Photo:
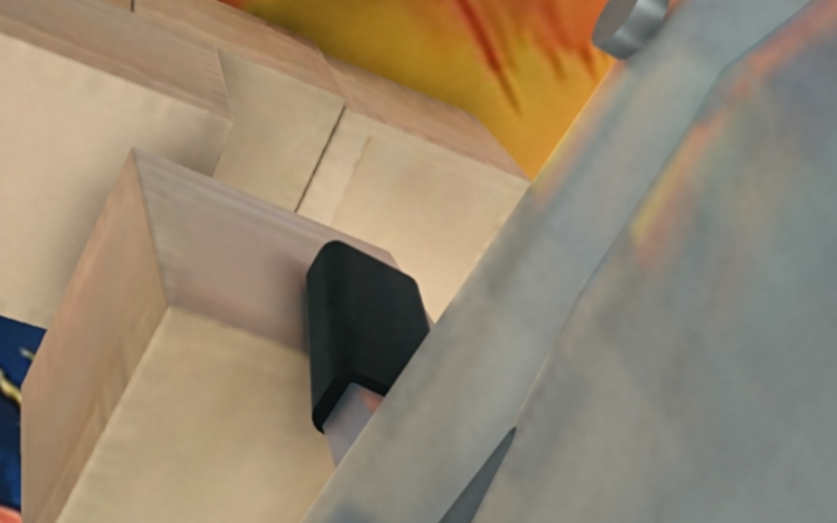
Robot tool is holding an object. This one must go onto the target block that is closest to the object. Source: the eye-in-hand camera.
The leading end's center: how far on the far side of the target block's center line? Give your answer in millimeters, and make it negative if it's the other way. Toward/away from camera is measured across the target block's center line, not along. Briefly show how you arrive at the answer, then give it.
Leading end at (203, 319), target block at (239, 176)
Gap along the axis ≈ 71.7 mm
Pushed straight on, it lands at (189, 189)
Its miss has a component of 4.4 px away from the camera
Scale that way ≈ 3.55 px/mm
Offset = 4.4 / 3.55 = 1.2 mm
So: 1.2
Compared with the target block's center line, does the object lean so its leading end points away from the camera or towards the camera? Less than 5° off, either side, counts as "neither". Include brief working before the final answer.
Leading end at (203, 319)
50 mm back along its center line: (246, 473)
If it were straight, that would be at (219, 465)
The difference has a component of 13.8 px away from the camera
At about 4.7 px/mm, that's 13.8 / 4.7 = 2.9 mm
Its tail end leans asin(2.9 / 50) = 3° that way, so its leading end points towards the camera
So: neither
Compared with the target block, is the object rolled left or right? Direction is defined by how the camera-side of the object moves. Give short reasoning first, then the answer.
Across its leading end, its midline runs from (71, 274) to (321, 361)
Matched to the target block, that would run from (67, 284) to (326, 352)
So it's rolled about 5° right
So: right
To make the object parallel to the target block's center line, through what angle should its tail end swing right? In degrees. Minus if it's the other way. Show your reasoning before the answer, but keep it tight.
Leading end at (203, 319)
50 mm back along its center line: (246, 473)
If it were straight, that would be at (219, 465)
The difference has a component of 25.1 px right
At about 5.94 px/mm, that's 25.1 / 5.94 = 4.2 mm
Its tail end leans asin(4.2 / 50) = 5° that way, so its leading end points left
So: -5
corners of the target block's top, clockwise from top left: (215, 44), (349, 98), (260, 290), (137, 249)
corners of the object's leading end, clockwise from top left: (131, 143), (390, 250), (259, 458), (19, 387)
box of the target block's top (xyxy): [137, 44, 349, 290]
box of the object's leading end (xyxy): [19, 143, 390, 458]
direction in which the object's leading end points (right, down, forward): [-0.17, -0.58, 0.79]
